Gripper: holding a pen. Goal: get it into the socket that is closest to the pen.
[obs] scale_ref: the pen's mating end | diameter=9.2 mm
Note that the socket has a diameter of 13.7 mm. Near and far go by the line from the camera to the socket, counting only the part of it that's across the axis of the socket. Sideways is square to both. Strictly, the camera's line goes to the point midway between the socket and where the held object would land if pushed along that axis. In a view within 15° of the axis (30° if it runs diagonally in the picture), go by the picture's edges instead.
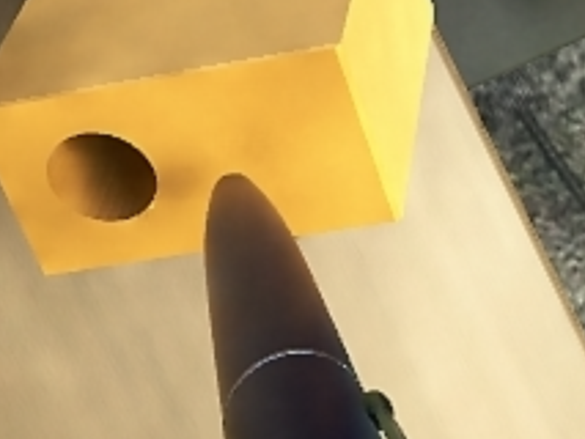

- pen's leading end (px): (233, 194)
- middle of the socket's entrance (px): (101, 177)
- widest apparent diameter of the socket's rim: 113 px
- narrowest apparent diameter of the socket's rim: 85 px
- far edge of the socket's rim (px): (88, 217)
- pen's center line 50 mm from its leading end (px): (271, 330)
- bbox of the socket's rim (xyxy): [46, 132, 156, 221]
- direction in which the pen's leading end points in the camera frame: [-0.20, -0.09, 0.98]
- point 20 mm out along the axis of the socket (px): (55, 289)
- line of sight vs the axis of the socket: 41°
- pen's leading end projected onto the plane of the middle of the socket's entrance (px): (245, 155)
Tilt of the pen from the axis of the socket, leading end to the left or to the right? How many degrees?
left, 6°
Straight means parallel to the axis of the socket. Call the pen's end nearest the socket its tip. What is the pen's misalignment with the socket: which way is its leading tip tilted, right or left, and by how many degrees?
Left, 6 degrees
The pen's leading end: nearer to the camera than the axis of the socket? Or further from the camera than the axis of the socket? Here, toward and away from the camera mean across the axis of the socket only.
nearer
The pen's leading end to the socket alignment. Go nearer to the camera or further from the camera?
further
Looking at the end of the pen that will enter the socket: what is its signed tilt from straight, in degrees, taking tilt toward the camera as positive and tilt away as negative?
-29°
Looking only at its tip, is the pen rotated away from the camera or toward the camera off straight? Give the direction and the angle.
Away from the camera, 29°
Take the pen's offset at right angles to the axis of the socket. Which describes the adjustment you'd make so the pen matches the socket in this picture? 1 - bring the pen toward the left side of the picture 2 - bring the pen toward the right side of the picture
1
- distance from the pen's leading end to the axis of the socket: 18.7 mm
